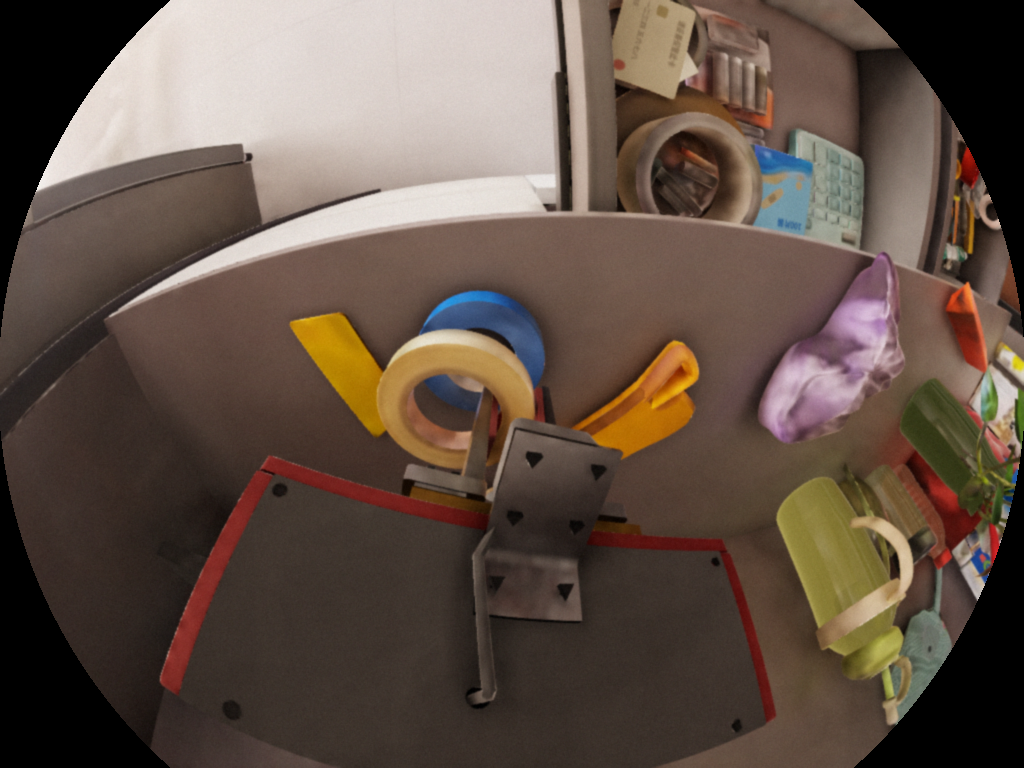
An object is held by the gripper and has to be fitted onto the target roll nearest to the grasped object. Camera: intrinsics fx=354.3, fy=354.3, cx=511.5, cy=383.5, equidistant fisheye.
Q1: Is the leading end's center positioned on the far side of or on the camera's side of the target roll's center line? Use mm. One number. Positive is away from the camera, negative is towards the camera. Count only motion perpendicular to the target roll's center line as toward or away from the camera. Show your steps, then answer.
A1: Leading end at (457, 397), target roll at (479, 361)
Gap along the axis ≈ 30.3 mm
Pushed straight on, it lands at (465, 364)
Its miss has a component of 5.0 px away from the camera
Scale that way ≈ 1.55 px/mm
Offset = 5.0 / 1.55 = 3.2 mm
Answer: 3.2
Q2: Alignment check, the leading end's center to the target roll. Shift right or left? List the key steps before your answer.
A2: Leading end at (457, 397), target roll at (479, 361)
Gap along the axis ≈ 30.3 mm
Pushed straight on, it lands at (465, 364)
Its miss has a component of 13.2 px left
Scale that way ≈ 1.83 px/mm
Offset = 13.2 / 1.83 = 7.2 mm
Answer: right
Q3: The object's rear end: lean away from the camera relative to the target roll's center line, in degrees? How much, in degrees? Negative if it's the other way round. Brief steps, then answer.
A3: If it were straight, the object would be seen about 38° from end-on
It's seen about 38° from end-on
Its rear end leans 38 - 38 = 0°
Answer: 0
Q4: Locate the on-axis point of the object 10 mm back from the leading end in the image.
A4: (454, 410)
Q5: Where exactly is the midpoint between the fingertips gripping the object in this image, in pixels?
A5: (511, 400)
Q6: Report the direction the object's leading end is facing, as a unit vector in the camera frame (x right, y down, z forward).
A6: [0.02, -0.57, 0.82]
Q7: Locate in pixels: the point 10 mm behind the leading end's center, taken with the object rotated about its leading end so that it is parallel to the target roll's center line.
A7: (454, 411)
